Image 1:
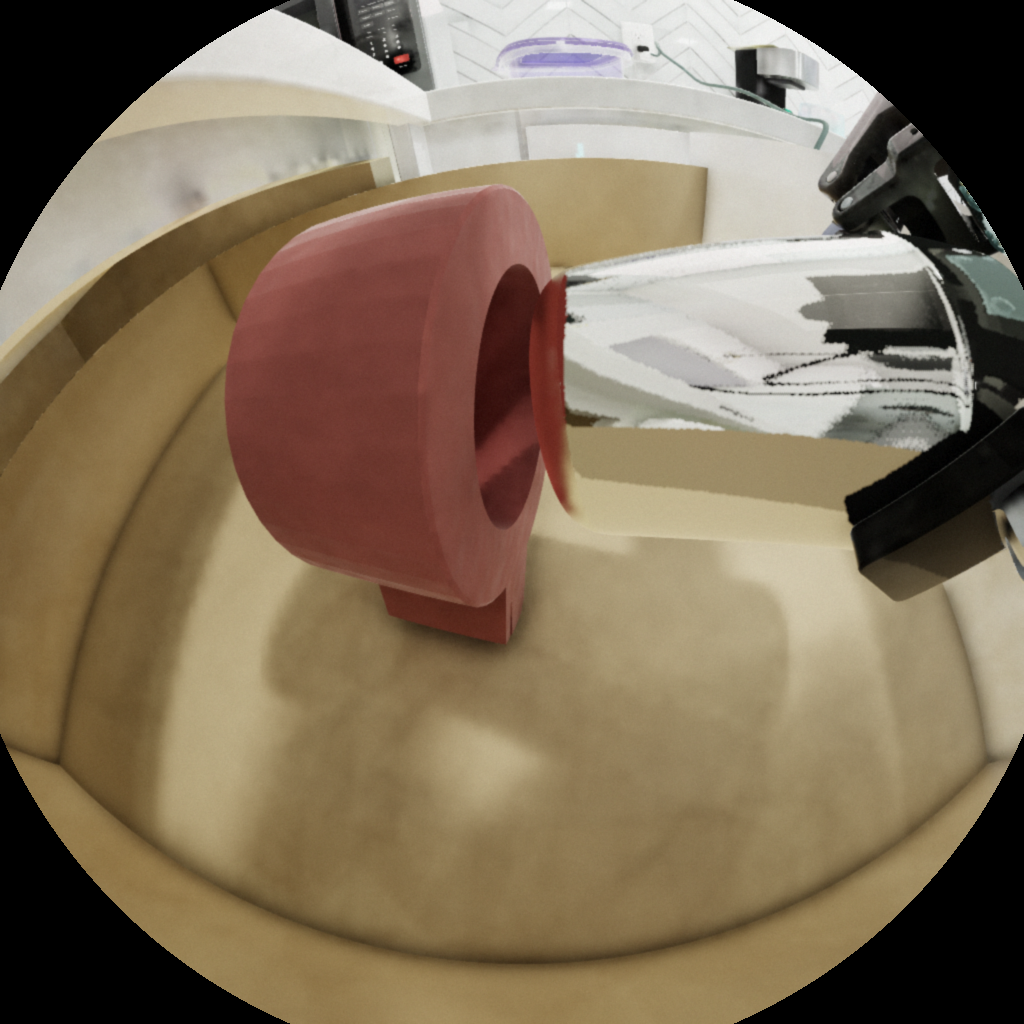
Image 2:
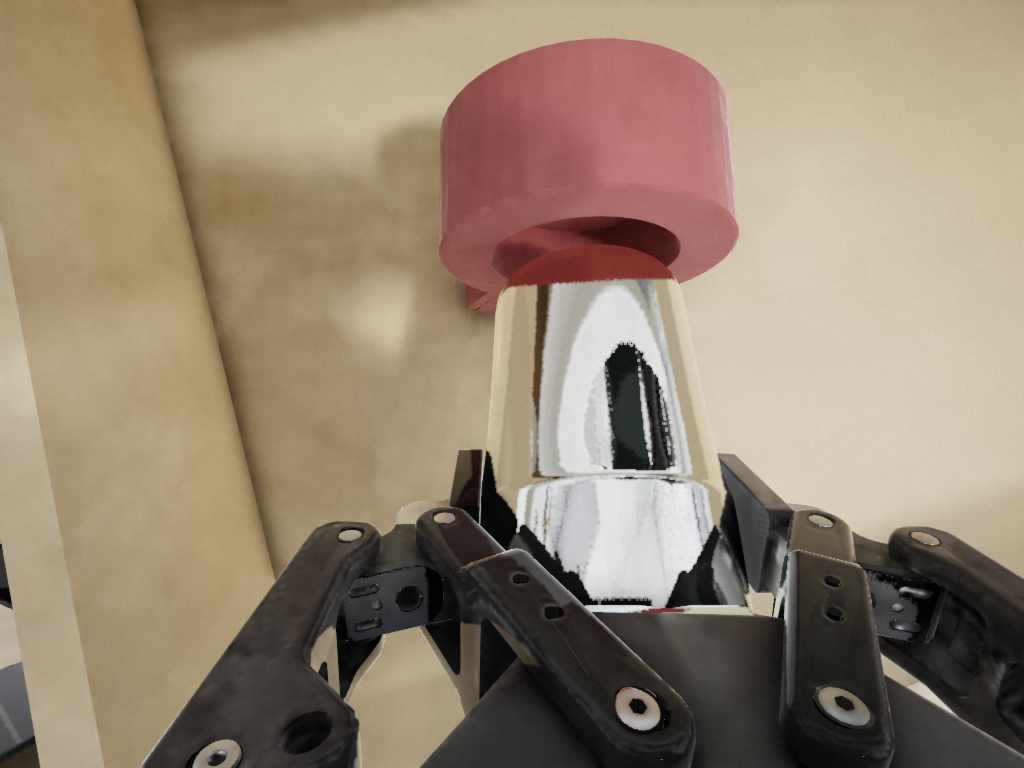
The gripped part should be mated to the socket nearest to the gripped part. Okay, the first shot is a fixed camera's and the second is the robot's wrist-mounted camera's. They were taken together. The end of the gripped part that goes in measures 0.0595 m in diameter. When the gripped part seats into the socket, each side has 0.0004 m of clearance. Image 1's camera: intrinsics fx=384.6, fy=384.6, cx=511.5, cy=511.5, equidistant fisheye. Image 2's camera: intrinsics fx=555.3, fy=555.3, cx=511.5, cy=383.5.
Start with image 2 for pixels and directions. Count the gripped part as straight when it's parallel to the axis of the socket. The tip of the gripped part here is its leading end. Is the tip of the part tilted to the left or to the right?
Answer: The tip is tilted to the left.
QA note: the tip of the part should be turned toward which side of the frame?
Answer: Right
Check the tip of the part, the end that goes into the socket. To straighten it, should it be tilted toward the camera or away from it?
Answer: Toward the camera
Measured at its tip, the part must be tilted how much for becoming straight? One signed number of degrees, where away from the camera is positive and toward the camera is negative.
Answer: -15.0°
